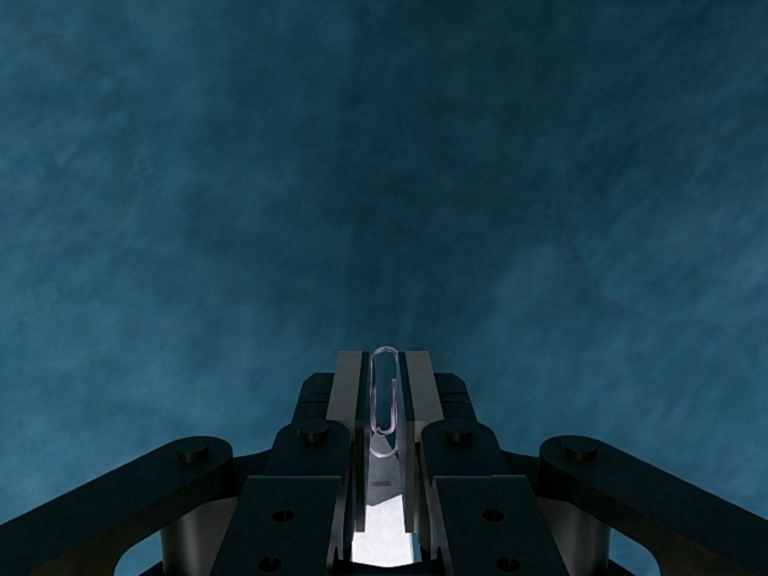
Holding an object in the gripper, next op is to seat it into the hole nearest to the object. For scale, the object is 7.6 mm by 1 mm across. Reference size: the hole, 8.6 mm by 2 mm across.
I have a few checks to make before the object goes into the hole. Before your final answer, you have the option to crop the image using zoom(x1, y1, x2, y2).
zoom(260, 320, 450, 510)
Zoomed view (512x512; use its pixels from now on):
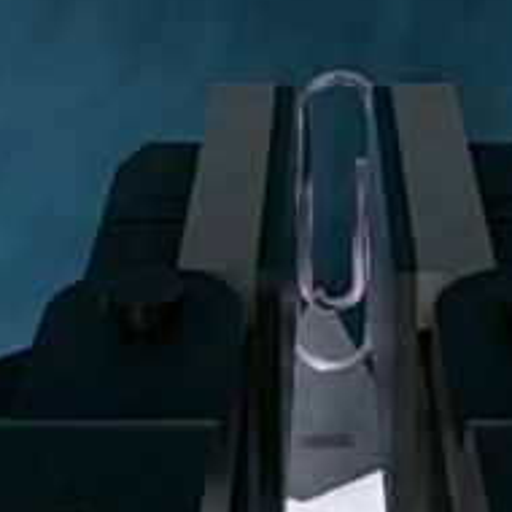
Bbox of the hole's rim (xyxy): [257, 432, 358, 452]
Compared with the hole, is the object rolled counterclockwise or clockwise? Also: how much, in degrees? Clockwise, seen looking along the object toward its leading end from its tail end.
Counterclockwise, 3°
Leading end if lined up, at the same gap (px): (304, 406)
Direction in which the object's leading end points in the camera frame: [0.00, 0.93, 0.37]
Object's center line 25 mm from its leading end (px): (333, 114)
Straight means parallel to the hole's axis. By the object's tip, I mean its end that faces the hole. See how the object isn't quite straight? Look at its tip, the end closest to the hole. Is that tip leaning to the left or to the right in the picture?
Left
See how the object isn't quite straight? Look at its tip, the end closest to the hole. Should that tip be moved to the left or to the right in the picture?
Right
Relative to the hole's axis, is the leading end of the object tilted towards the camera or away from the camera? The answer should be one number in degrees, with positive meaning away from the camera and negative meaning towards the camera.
1
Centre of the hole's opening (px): (308, 442)
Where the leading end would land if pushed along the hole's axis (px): (336, 405)
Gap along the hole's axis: 3.6 mm
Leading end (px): (333, 371)
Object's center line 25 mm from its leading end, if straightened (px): (304, 115)
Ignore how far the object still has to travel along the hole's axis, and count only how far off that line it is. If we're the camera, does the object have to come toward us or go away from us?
toward us
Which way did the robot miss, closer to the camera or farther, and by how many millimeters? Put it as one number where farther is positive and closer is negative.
+4.6 mm
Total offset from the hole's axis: 5.4 mm
